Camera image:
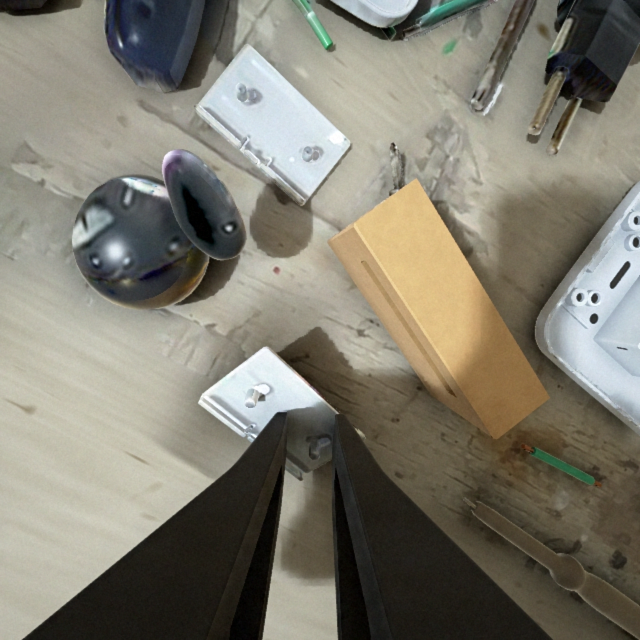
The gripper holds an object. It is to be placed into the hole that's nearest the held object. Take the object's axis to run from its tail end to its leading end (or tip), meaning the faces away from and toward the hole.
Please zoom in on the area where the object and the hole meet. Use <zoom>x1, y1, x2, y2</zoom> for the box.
<zoom>150, 190, 510, 550</zoom>
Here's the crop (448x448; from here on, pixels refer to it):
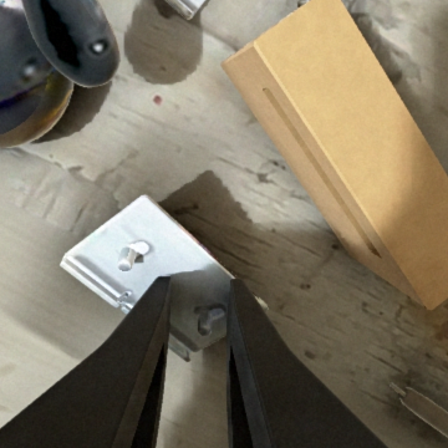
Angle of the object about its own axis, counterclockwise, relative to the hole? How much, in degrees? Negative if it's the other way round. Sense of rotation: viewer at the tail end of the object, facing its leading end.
-12
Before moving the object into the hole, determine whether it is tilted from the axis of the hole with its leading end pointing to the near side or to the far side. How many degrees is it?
21 deg to the near side
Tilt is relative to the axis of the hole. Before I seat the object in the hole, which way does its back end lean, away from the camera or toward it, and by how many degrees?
Away from the camera, by 21 degrees.
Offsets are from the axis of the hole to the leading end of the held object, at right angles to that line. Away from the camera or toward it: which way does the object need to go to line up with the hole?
toward
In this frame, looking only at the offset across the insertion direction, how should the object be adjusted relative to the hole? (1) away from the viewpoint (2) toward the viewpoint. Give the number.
2
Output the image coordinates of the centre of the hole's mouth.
(323, 175)
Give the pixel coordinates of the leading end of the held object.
(212, 255)
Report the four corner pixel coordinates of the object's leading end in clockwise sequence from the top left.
(147, 193), (267, 304), (268, 309), (146, 198)
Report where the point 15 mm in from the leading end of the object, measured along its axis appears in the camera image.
(164, 287)
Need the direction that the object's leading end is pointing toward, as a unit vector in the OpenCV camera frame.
[0.76, -0.57, -0.31]
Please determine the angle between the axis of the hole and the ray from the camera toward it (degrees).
77
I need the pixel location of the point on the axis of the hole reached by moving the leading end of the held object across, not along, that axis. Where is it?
(212, 257)
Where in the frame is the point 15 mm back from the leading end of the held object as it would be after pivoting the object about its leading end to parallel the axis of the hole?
(158, 295)
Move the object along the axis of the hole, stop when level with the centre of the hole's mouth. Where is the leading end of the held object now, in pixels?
(319, 175)
